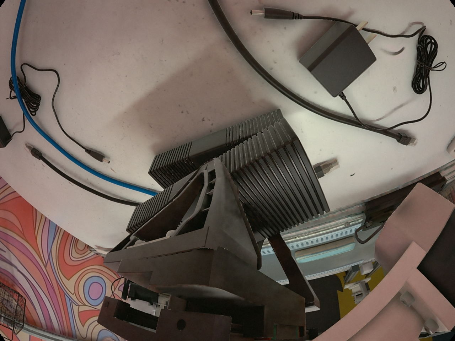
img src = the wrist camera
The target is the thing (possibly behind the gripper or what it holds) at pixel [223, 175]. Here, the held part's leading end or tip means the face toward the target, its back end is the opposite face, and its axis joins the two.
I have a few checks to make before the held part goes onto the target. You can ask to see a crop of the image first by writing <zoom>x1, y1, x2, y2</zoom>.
<zoom>70, 40, 350, 320</zoom>
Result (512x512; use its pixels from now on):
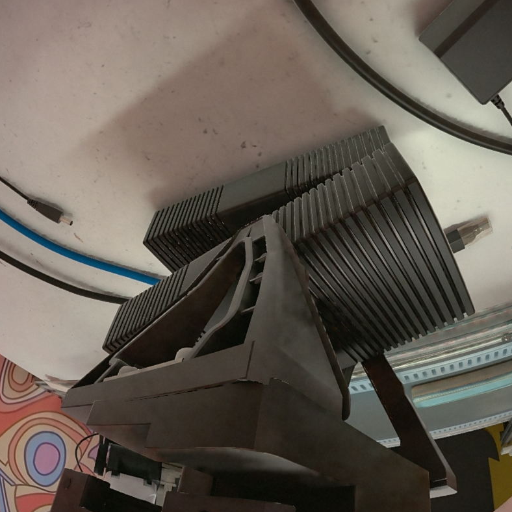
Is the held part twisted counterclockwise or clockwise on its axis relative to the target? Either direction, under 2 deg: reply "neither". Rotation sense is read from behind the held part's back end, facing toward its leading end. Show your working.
Across its leading end, its midline runs from (167, 343) to (429, 212)
Matched to the target, that would run from (152, 329) to (437, 235)
So it's rolled about 10° counterclockwise
Final answer: Counterclockwise
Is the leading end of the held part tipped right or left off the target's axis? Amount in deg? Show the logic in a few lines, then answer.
Leading end at (276, 291)
10 mm back along its center line: (275, 309)
If it were straight, that would be at (274, 311)
The difference has a component of 0.4 px right
At about 2.48 px/mm, that's 0.4 / 2.48 = 0.2 mm
Its back end leans asin(0.2 / 10) = 1° that way, so its leading end points left
Final answer: 1 deg left
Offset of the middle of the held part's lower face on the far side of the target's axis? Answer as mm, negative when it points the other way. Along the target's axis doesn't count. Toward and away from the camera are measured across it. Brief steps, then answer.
Leading end at (276, 291), target at (279, 247)
Gap along the axis ≈ 38.4 mm
Pushed straight on, it lands at (280, 228)
Its miss has a component of 18.7 px to the near side
Scale that way ≈ 1.38 px/mm
Offset = 18.7 / 1.38 = 13.6 mm
Final answer: -13.6
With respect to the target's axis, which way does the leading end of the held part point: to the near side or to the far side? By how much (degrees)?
10 deg to the far side
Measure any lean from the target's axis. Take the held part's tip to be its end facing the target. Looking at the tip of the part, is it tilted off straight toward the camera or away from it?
Away
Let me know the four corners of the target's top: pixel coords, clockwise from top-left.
(140, 242), (396, 151), (423, 251), (207, 306)
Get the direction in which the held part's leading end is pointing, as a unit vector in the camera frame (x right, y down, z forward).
[0.01, -0.59, 0.81]
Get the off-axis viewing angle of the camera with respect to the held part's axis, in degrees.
45
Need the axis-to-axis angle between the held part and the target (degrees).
10
